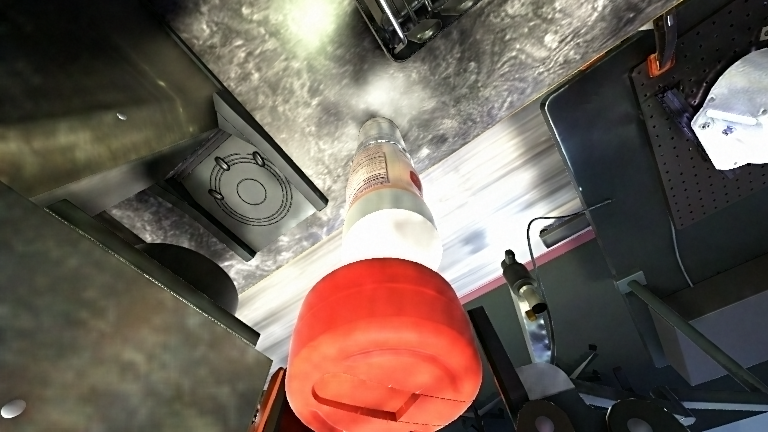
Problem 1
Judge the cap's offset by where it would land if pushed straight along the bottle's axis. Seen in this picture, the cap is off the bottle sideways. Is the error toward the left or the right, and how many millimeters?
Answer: Toward the left, 8.5 mm

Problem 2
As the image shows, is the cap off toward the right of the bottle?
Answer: No

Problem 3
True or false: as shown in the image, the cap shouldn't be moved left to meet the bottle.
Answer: True

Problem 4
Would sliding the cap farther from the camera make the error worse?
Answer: No

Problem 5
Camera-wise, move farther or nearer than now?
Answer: Farther

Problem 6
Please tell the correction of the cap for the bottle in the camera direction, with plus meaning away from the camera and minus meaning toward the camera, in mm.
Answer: +5.0 mm
